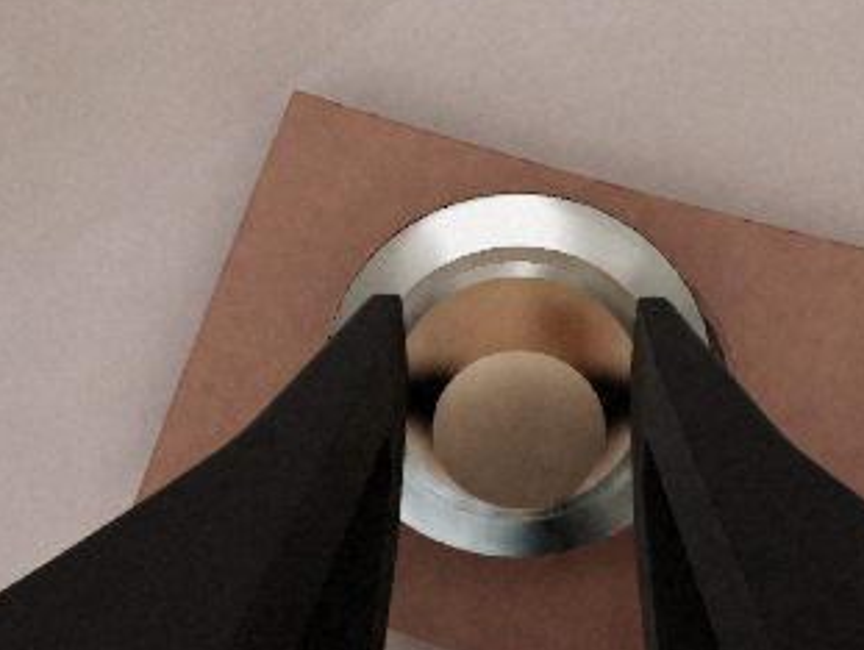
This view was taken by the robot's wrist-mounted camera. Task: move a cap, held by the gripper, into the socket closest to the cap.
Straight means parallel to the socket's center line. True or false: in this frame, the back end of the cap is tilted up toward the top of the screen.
False
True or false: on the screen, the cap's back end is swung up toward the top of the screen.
False
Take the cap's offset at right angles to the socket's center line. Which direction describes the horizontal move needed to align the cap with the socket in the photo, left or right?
Right
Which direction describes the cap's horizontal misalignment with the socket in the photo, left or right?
Left
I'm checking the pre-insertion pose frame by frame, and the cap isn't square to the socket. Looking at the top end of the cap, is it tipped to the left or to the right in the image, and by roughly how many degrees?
To the right, about 6°
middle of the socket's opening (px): (584, 390)
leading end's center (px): (518, 379)
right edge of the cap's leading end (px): (709, 368)
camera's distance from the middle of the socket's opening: 16.8 cm
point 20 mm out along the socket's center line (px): (578, 383)
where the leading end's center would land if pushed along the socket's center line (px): (543, 393)
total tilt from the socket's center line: 20°
